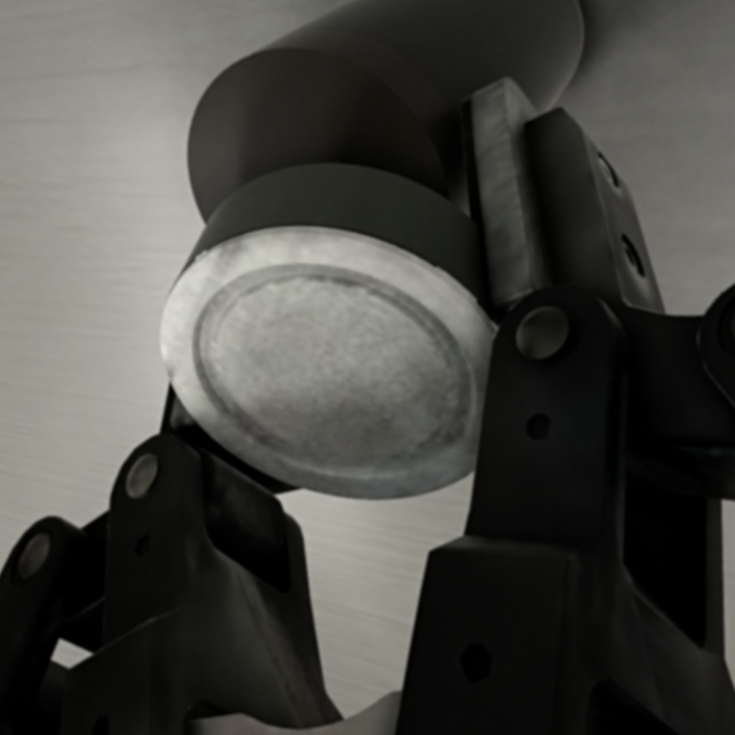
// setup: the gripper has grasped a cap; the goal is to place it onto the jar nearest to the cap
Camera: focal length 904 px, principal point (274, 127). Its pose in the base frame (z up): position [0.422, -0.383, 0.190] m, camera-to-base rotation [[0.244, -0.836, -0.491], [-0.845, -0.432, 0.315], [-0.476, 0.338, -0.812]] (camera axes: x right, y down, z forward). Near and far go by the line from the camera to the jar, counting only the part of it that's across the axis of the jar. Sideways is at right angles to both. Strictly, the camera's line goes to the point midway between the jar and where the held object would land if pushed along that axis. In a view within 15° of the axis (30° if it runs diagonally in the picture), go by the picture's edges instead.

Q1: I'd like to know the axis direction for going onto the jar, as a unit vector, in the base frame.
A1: [0.00, 0.00, -1.00]
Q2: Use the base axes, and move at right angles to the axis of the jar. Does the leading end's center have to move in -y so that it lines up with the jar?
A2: no
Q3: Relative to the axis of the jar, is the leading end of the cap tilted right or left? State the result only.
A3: left
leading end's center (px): (349, 302)
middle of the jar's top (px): (309, 188)
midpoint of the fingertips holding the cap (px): (384, 178)
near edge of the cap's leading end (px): (453, 202)
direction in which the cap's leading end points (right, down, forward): [0.25, -0.50, 0.83]
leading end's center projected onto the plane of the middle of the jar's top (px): (388, 256)
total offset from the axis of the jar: 14 mm
